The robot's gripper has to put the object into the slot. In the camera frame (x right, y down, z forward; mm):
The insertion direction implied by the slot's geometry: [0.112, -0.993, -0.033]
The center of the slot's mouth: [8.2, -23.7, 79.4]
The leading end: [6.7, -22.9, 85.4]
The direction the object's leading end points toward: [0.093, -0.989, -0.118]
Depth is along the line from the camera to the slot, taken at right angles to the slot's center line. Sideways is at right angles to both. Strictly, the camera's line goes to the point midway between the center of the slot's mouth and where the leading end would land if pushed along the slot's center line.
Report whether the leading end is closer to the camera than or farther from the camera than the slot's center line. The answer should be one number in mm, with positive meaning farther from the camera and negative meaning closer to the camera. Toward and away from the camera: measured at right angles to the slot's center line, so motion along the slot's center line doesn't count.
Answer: 5.9
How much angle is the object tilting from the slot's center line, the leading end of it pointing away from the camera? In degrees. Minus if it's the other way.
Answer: -5
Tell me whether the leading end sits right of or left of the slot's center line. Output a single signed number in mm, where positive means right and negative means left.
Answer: -1.8
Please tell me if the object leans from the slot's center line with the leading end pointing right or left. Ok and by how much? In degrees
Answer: 1° left
